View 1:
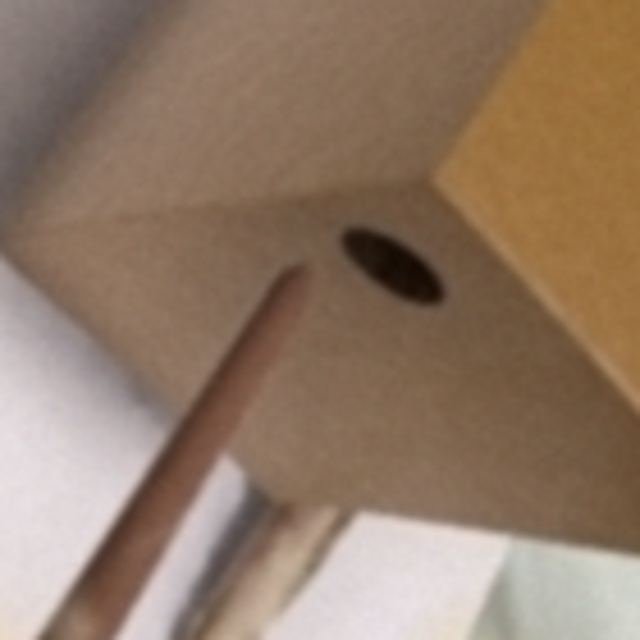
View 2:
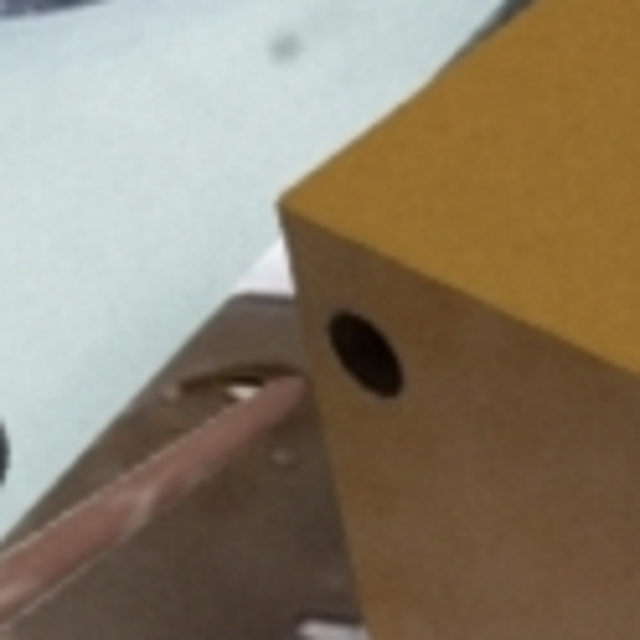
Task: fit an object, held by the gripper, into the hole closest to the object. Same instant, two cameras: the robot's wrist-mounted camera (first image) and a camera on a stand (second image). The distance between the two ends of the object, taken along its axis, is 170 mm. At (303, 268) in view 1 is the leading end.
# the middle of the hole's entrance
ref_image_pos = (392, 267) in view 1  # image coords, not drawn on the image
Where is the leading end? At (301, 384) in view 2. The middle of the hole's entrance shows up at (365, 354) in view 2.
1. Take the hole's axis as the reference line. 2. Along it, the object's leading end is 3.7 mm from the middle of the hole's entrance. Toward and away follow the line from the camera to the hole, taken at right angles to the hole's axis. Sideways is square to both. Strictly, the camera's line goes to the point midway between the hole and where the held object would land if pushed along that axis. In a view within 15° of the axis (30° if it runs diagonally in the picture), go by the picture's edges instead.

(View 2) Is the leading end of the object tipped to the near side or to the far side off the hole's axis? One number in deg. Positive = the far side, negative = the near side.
3

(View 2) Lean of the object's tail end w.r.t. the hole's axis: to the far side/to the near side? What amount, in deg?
near side, 3 degrees

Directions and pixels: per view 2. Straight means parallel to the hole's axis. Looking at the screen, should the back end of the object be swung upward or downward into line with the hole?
downward

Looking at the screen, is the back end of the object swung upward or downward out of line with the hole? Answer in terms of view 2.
upward

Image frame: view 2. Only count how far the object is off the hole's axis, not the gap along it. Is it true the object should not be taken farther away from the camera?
Yes

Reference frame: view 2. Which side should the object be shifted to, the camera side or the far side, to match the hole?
The camera side, 4.9 mm.
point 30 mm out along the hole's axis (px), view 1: (156, 621)
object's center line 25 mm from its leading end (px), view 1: (120, 568)
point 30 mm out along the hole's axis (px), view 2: (106, 553)
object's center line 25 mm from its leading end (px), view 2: (85, 533)
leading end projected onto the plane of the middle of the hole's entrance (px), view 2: (332, 360)
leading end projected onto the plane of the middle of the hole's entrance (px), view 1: (331, 227)

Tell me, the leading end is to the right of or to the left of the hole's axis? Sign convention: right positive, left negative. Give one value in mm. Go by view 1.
-5.0

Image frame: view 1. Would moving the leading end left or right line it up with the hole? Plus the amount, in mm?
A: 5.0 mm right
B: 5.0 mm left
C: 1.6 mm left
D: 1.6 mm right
A
